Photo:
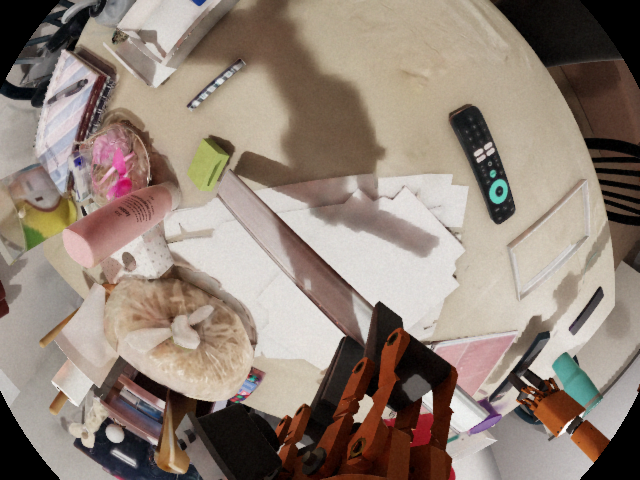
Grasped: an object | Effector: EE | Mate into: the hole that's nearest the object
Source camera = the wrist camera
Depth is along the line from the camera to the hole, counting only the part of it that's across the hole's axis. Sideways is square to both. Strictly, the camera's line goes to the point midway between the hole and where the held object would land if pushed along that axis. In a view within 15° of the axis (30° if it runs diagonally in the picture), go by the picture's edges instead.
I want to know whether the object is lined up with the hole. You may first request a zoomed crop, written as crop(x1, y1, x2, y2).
crop(180, 110, 330, 260)
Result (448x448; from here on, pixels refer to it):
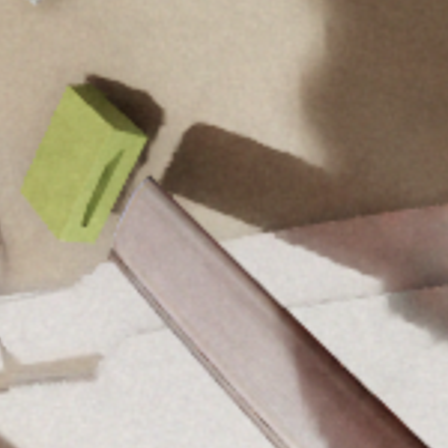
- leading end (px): (126,215)
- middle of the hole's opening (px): (100,188)
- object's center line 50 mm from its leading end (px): (208,304)
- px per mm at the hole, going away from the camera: 1.9
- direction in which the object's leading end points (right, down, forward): [-0.69, -0.64, 0.33]
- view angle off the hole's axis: 43°
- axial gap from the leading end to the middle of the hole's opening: 29.1 mm
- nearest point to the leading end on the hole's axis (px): (139,230)
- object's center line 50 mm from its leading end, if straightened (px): (211,305)
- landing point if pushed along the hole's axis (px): (87,173)
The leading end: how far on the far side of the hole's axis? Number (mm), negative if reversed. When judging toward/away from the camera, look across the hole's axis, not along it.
-10.0
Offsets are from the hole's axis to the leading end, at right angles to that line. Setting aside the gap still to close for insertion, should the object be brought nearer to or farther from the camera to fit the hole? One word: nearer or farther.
farther
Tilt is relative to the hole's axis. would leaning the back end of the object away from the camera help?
yes
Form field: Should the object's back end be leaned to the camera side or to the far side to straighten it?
The back end should be leaned 2° to the far side.
